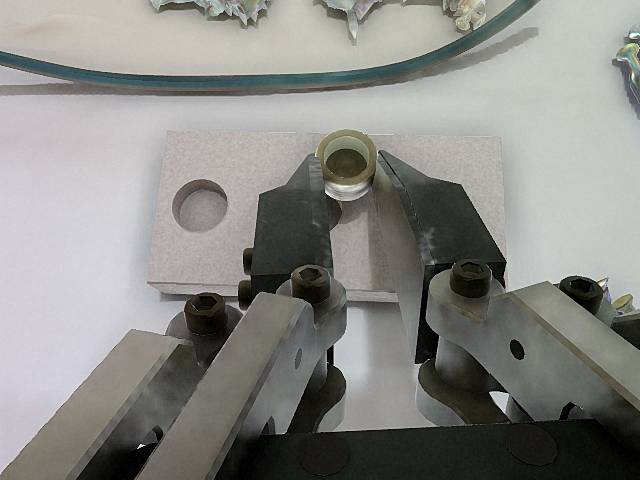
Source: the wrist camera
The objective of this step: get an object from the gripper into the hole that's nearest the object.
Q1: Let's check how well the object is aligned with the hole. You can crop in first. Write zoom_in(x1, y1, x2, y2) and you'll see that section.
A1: zoom_in(210, 50, 430, 270)
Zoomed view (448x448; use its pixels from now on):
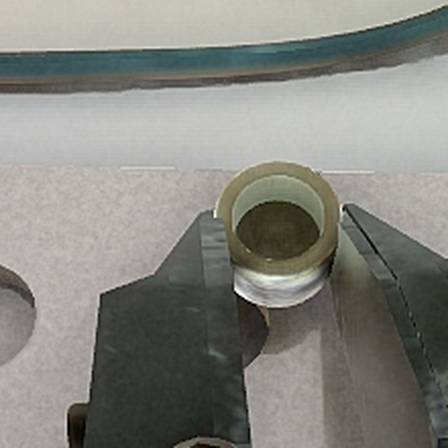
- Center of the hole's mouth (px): (211, 323)
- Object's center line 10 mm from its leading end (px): (278, 223)
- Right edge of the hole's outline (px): (269, 317)
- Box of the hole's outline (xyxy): [153, 269, 269, 378]
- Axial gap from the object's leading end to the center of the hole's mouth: 9 mm
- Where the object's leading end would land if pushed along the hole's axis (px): (276, 284)
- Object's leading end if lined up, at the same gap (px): (206, 298)
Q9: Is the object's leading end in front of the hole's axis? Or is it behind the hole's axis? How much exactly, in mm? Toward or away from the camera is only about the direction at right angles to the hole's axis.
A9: 5 mm behind
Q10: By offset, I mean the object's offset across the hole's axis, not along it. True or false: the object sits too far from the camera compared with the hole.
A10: True
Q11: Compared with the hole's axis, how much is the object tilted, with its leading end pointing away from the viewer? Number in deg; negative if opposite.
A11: -1
